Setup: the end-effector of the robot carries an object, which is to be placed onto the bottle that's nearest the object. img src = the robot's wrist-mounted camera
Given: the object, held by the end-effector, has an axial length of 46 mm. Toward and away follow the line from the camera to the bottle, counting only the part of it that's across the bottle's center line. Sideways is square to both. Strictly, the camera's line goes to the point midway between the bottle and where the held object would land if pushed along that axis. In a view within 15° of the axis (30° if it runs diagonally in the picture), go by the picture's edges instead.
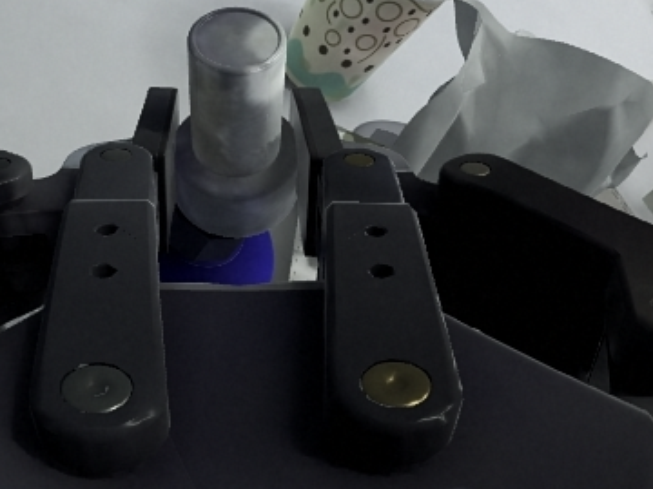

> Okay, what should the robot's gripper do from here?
Tilt the object's rear end 20° to the right and 11° further from the camera, pivoting on its lower end. Shift the object 2 mm to the left and 2 mm nearer to the camera. Then guide it straight on.

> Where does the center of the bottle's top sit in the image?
(216, 198)

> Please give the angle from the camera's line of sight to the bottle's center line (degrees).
39°

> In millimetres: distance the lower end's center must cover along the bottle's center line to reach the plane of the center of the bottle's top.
6 mm

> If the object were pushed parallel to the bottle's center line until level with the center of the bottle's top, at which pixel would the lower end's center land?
(225, 199)
